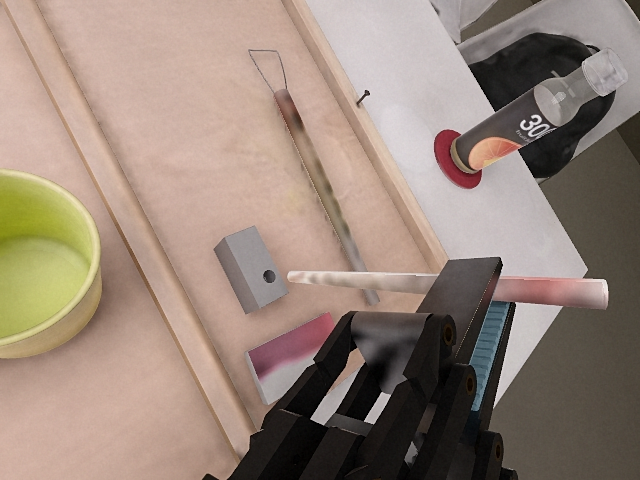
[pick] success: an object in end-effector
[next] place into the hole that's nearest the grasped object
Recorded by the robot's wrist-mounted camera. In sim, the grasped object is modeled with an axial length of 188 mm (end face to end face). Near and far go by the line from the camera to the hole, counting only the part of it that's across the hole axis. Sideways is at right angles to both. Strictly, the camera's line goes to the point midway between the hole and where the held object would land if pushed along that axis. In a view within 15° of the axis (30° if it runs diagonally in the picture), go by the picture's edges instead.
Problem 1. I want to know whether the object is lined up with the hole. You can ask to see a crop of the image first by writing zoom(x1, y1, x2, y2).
zoom(230, 220, 330, 320)
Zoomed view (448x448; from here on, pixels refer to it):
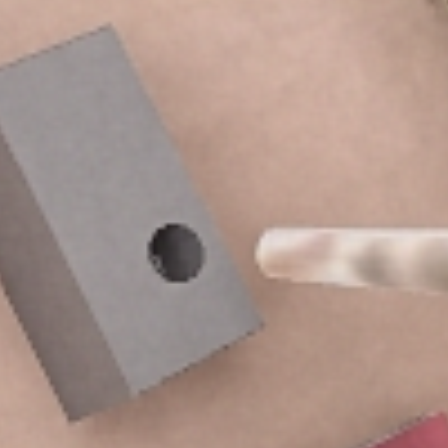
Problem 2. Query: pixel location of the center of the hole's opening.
[176, 253]
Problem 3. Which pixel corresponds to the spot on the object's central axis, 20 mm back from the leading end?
[354, 257]
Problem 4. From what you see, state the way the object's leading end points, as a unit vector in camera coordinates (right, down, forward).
[-0.66, 0.04, 0.75]
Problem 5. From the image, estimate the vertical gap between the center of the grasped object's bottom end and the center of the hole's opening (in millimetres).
13.9
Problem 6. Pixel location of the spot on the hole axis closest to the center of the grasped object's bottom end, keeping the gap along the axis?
[208, 234]
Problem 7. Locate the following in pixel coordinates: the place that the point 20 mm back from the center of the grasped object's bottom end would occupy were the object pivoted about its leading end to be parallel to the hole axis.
[332, 224]
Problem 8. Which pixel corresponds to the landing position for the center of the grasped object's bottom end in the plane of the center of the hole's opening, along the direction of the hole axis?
[243, 270]
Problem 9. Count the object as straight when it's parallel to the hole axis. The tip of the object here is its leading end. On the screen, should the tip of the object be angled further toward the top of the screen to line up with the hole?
No
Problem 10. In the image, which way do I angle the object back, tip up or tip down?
Tip down
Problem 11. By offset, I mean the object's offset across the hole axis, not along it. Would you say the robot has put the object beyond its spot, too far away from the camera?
Yes
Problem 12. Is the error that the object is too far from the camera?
Yes
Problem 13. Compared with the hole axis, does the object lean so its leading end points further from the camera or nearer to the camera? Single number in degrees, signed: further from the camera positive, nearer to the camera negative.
-4
